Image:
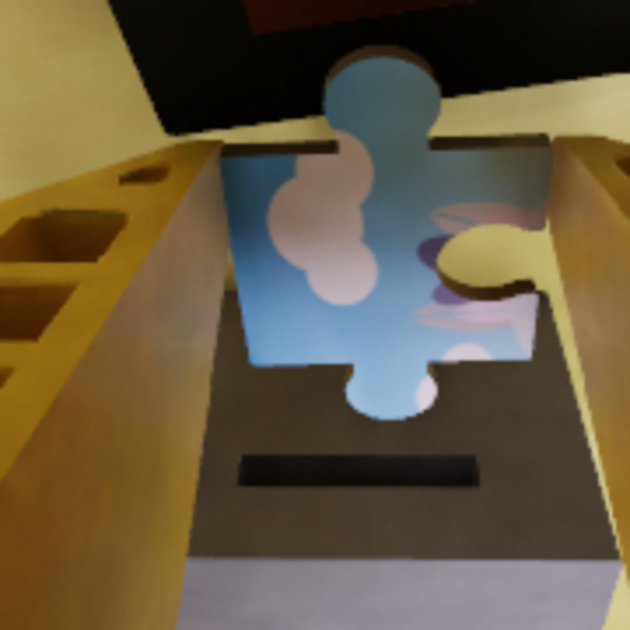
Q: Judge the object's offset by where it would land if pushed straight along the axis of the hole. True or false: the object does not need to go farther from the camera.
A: False
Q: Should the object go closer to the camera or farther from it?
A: Farther
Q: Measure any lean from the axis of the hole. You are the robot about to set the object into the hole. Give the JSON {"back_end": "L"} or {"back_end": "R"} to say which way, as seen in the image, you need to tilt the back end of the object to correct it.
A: {"back_end": "R"}
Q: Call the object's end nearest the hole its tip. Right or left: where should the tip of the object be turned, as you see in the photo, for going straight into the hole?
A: left
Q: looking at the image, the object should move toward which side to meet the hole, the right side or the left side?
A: the left side
